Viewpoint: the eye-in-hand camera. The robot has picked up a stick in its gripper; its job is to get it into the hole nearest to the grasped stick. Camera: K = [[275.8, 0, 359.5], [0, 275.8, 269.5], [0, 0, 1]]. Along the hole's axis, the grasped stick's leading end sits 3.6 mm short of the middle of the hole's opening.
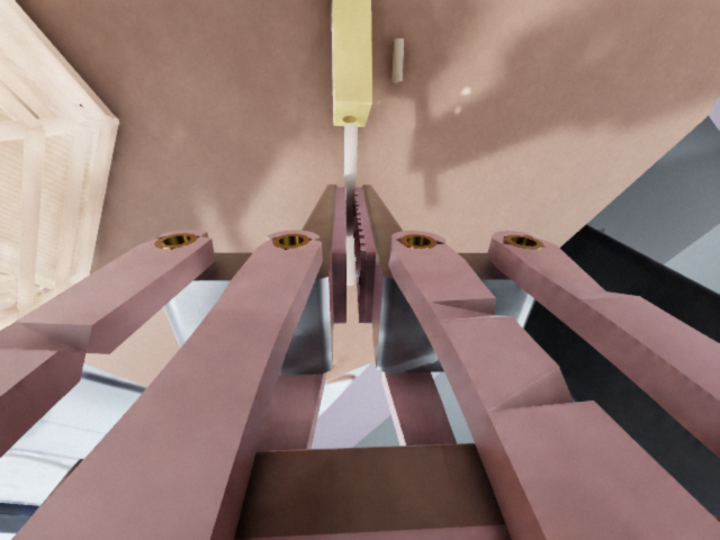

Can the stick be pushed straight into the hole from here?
Not yet. Swing the stick's rear end 13.2 deg to the near side, pivoting on its leading end. Move the stick 2.8 mm to the far side. Then push it straight in.
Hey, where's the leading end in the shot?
(350, 125)
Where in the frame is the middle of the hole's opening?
(349, 119)
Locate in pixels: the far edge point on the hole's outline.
(350, 123)
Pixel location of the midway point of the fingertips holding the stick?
(349, 213)
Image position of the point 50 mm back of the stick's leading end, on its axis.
(349, 256)
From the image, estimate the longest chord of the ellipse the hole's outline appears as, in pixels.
15 px
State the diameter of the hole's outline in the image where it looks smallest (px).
7 px
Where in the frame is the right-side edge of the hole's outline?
(357, 119)
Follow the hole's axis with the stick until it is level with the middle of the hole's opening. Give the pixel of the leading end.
(350, 115)
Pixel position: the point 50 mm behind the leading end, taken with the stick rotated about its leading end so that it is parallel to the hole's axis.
(352, 260)
